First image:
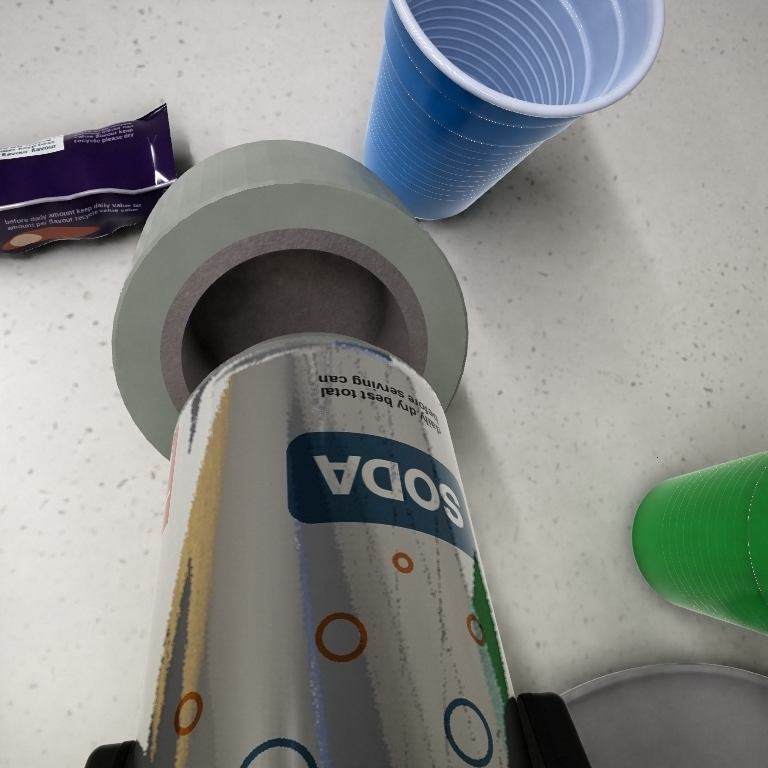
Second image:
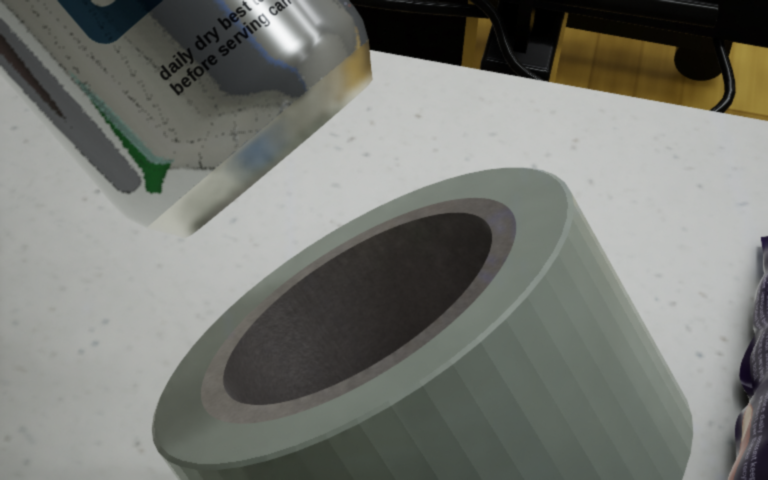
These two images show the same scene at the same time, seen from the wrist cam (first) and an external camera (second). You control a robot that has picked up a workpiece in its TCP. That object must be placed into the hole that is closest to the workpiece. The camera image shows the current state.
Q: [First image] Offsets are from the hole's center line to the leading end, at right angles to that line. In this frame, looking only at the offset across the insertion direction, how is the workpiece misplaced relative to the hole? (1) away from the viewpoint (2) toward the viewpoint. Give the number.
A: 2
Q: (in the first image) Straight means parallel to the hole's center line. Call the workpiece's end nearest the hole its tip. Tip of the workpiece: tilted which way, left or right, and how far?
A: 6° to the right
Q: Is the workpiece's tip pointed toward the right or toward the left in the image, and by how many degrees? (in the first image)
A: Toward the right, 6°
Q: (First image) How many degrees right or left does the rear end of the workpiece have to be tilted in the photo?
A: 6° right.
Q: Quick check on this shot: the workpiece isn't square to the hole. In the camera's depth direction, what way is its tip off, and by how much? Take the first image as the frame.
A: Toward the camera, 15°
